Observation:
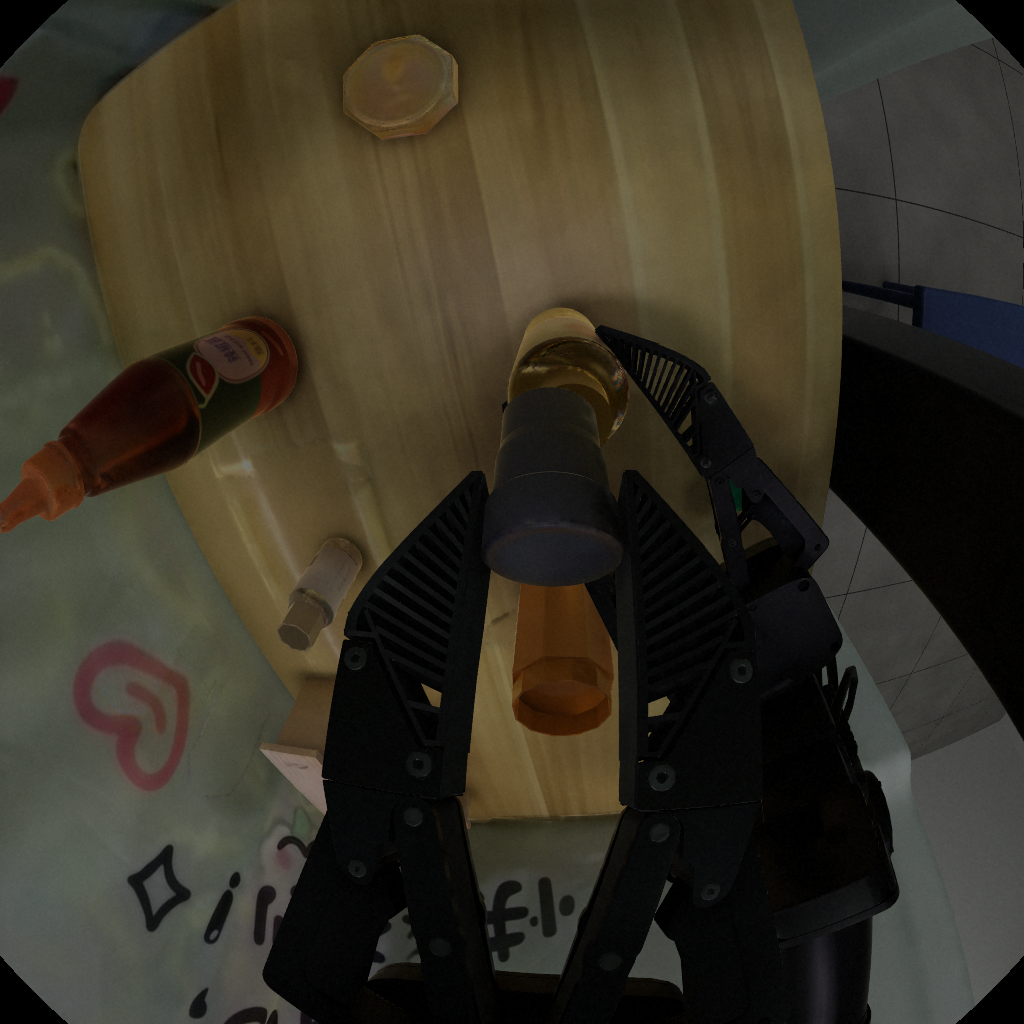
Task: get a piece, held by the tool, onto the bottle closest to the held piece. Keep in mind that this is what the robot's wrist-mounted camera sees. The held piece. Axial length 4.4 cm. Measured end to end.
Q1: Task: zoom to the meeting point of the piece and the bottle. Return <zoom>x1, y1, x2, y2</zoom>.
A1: <zoom>370, 290, 750, 670</zoom>
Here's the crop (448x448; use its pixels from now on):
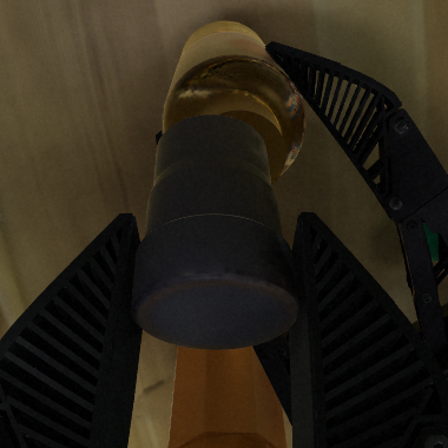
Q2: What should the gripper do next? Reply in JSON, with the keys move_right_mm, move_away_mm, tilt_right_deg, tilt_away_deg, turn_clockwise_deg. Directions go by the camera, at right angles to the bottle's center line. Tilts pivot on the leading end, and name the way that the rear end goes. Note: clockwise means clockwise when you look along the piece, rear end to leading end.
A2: {"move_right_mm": 6.7, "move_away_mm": 4.6, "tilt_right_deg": 2, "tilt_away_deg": -28, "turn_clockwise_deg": 0}
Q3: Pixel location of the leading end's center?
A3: (211, 153)
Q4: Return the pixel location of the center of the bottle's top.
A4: (238, 155)
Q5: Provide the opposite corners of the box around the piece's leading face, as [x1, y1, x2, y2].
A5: [156, 113, 266, 188]
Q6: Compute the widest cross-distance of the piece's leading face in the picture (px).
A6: 110
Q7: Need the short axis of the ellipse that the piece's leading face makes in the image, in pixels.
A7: 75
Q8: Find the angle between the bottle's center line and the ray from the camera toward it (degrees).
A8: 19.6
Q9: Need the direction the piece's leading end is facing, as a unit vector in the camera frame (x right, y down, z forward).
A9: [0.04, -0.85, 0.53]
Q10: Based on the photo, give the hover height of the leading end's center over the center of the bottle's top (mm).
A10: 10.3
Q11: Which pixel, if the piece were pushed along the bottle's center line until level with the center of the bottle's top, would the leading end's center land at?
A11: (211, 140)
